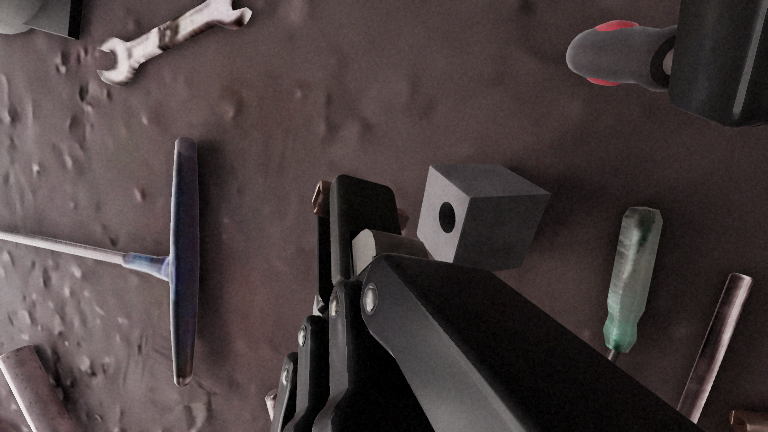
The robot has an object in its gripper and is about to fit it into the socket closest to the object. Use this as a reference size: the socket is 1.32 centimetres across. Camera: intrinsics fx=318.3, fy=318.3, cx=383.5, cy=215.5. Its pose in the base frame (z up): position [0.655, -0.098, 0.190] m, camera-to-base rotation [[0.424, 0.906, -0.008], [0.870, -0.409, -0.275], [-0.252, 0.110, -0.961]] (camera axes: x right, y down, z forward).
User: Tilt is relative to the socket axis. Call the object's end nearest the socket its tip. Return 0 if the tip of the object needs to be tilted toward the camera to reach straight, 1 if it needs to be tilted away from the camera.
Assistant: 0
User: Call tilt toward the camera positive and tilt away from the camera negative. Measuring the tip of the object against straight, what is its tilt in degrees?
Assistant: -6°
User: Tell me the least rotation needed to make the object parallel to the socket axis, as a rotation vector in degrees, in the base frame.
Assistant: [7, 8, 15]
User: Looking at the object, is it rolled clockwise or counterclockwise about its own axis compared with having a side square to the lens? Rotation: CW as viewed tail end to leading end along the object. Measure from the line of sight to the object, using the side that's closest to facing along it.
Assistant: clockwise
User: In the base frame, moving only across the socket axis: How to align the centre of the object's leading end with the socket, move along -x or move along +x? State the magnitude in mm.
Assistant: -x, 0.6 mm
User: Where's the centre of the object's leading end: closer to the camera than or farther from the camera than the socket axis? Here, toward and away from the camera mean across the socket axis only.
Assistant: closer
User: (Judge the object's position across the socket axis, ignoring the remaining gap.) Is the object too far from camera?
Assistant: No
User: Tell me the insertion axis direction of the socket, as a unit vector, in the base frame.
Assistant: [0.34, 0.75, -0.57]
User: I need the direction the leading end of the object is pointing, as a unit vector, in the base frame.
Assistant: [0.59, 0.55, -0.59]
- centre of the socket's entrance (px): x=446, y=217
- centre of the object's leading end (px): x=404, y=220
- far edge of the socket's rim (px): x=438, y=218
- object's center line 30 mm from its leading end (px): x=327, y=199
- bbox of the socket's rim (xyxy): [438, 201, 455, 233]
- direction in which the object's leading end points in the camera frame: [0.88, 0.24, 0.41]
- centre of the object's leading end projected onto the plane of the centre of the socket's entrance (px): x=453, y=217
